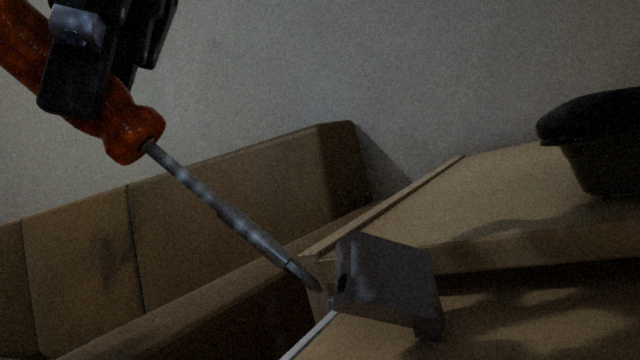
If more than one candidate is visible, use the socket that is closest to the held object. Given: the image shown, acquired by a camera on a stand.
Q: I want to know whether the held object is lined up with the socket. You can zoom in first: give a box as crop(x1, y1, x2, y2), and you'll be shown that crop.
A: crop(230, 220, 370, 360)
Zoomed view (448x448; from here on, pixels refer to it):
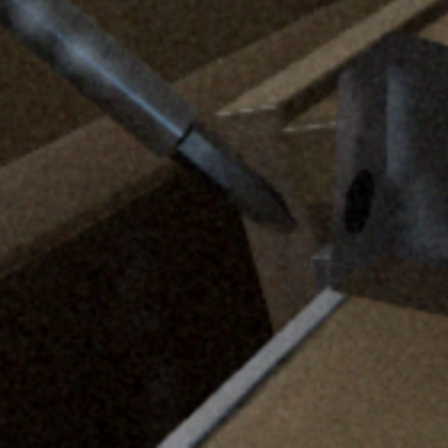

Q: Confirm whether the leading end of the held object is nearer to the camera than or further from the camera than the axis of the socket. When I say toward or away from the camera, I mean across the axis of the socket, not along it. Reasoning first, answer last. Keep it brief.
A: Leading end at [292, 229], socket at [358, 201]
Gap along the axis ≈ 11.4 mm
Pushed straight in, it lands at [361, 245]
Its miss has a component of 12.4 px nearer to the camera
Scale that way ≈ 2.8 px/mm
Offset = 12.4 / 2.8 = 4.4 mm
Final answer: nearer

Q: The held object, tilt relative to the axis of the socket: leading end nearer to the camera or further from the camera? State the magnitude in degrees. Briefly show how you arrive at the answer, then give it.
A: If it were straight, the held object would be seen about 68° from end-on
It's seen about 77° from end-on
Its tail end leans 77 - 68 = 9° further from the camera, so its leading end points nearer to the camera
Final answer: nearer, 9°

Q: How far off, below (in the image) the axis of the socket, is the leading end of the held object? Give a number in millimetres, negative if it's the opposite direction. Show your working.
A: Leading end at [292, 229], socket at [358, 201]
Gap along the axis ≈ 11.4 mm
Pushed straight in, it lands at [361, 245]
Its miss has a component of 42.0 px toward the bottom of the picture
Scale that way ≈ 6.81 px/mm
Offset = 42.0 / 6.81 = 6.2 mm
Final answer: 6.2

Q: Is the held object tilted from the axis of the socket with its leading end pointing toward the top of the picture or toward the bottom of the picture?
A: down

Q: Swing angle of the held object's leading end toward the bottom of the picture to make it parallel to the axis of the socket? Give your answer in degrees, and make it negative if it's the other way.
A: -25
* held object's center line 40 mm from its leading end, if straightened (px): [29, 167]
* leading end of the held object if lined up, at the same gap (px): [291, 185]
